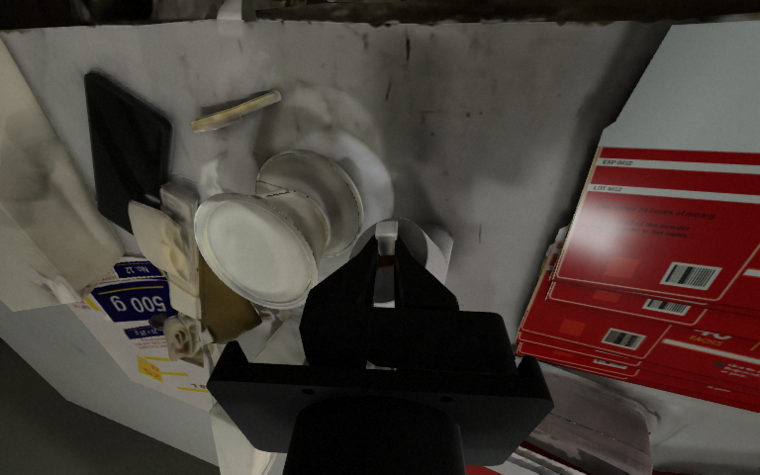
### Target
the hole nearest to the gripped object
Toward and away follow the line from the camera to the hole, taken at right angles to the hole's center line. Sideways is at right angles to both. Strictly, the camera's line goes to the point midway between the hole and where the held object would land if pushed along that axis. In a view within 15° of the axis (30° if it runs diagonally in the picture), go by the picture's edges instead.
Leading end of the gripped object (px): (387, 249)
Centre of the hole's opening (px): (385, 258)
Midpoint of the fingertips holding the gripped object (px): (386, 242)
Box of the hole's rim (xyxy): [376, 248, 394, 268]
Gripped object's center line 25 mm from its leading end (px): (385, 229)
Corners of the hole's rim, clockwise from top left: (376, 251), (394, 248), (394, 264), (376, 268)
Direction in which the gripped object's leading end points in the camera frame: [0.04, 0.49, 0.87]
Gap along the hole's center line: 5.6 mm
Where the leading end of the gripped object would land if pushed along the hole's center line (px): (391, 252)

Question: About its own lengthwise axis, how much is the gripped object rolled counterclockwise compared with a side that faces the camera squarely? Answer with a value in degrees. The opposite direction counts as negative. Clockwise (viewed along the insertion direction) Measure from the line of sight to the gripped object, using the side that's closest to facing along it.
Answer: -6

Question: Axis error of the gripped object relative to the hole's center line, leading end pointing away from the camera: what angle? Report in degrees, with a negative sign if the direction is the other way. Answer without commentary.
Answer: 19

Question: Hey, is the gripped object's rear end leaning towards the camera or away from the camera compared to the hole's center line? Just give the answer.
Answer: Towards

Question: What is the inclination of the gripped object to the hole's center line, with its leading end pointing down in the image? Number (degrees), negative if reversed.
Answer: 20

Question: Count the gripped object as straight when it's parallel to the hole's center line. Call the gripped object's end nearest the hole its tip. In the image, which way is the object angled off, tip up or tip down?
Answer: Tip down

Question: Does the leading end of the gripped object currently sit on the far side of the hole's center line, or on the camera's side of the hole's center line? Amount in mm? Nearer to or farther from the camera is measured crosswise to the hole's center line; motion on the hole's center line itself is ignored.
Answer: Camera's side, 1.3 mm
